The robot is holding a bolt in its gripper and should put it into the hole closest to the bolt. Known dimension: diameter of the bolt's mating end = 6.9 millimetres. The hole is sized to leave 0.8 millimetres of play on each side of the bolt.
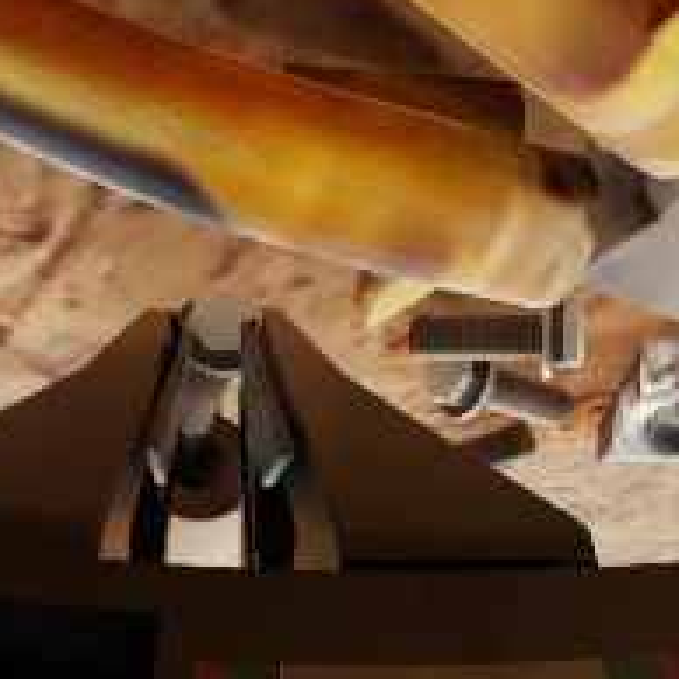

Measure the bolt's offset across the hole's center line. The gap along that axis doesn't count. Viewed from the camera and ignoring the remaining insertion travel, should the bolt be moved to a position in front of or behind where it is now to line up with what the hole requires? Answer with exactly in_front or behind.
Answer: in_front

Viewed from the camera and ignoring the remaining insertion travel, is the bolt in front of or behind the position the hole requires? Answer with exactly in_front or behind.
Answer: behind

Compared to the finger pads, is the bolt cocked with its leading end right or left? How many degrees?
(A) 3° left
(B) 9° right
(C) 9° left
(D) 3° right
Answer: C

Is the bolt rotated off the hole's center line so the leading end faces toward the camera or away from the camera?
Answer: Toward

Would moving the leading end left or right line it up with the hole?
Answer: Right

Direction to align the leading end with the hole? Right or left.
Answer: Right

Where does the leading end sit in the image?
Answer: (190, 418)

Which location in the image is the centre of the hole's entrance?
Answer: (196, 463)

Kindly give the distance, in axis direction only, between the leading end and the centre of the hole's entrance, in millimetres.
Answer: 3.3

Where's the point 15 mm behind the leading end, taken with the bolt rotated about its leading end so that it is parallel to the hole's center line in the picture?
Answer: (205, 372)

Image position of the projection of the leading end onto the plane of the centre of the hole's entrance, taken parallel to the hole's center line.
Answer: (187, 428)

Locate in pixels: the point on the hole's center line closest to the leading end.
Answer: (200, 454)
